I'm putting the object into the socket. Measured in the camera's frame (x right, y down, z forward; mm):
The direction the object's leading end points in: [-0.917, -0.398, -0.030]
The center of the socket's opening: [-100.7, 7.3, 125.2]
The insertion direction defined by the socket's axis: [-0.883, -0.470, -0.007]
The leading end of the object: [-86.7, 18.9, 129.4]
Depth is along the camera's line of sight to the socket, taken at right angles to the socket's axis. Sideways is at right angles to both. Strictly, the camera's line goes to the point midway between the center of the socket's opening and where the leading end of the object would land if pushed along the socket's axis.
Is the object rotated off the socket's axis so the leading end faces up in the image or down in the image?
Down

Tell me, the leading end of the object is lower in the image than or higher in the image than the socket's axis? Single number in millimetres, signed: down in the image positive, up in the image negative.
1.8

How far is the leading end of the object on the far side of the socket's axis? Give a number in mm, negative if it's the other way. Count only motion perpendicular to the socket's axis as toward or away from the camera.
5.3
